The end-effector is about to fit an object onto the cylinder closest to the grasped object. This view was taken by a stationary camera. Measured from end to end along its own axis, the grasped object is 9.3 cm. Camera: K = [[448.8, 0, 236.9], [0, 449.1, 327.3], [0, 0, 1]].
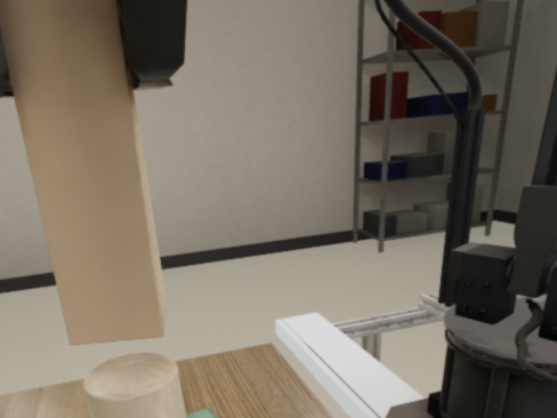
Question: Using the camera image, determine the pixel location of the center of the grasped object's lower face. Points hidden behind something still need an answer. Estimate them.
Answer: (122, 327)
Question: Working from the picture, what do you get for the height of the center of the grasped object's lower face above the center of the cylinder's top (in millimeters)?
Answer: 12.8 mm
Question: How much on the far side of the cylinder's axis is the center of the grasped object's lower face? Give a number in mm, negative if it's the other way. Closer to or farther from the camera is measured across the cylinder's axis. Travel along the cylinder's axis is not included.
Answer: 6.6
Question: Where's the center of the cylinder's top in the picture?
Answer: (130, 372)
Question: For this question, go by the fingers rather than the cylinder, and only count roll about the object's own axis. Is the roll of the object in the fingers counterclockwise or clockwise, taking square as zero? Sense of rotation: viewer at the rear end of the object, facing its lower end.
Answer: clockwise
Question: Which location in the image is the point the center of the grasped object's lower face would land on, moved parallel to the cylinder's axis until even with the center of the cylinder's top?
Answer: (129, 363)
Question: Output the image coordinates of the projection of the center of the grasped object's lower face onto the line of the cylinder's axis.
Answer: (123, 335)
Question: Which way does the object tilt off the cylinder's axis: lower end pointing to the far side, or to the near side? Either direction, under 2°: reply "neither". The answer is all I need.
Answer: far side
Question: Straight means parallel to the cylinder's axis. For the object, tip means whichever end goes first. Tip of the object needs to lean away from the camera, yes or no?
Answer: No
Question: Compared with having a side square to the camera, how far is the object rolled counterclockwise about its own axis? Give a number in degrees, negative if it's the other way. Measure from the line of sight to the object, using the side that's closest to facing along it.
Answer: -14
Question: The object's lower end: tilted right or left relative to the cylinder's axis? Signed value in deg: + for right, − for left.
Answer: 0
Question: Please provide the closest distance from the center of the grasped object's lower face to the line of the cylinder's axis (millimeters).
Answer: 6.6 mm
